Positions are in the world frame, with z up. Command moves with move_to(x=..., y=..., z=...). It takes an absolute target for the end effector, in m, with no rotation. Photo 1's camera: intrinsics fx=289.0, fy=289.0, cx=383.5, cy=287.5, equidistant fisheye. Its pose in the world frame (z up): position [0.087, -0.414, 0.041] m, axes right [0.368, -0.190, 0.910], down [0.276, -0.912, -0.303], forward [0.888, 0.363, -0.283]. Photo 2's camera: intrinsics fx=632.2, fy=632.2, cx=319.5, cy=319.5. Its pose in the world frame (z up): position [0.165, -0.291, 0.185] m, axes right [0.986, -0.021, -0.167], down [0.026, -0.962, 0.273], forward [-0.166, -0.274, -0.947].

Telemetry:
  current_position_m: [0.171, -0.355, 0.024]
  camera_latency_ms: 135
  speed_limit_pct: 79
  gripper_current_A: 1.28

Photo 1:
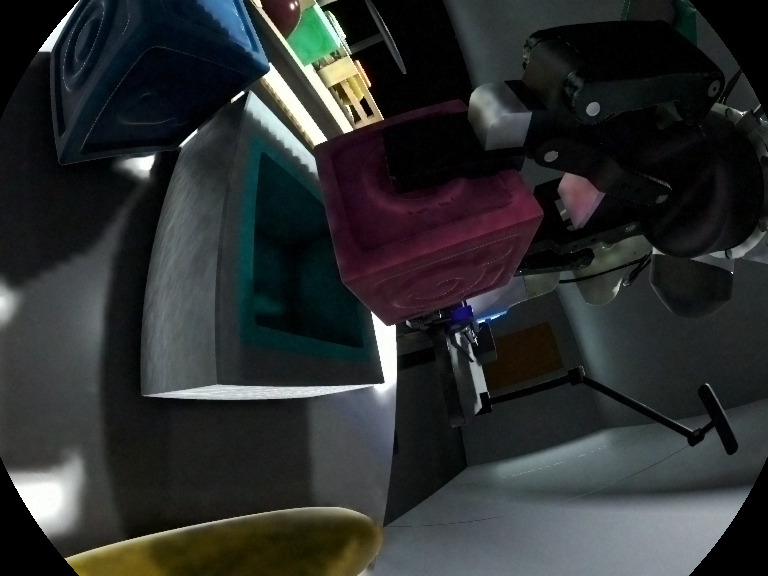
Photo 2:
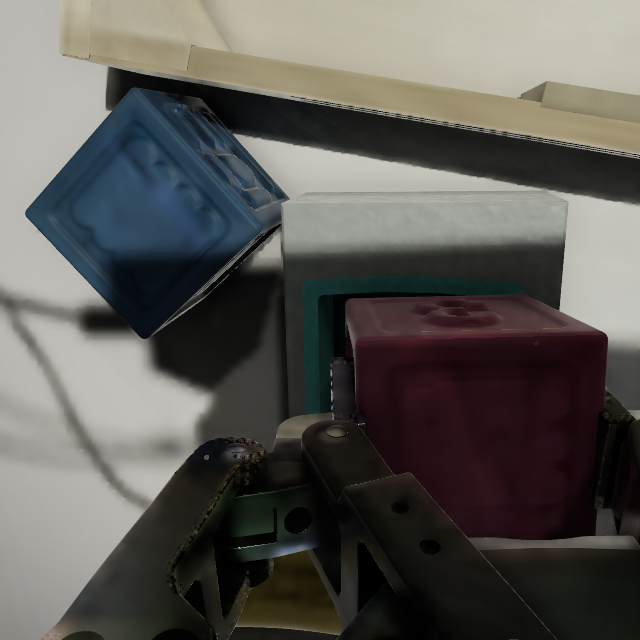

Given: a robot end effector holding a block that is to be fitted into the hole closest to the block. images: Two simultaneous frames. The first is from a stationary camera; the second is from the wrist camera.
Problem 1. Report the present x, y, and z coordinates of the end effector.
[0.171, -0.355, 0.024]
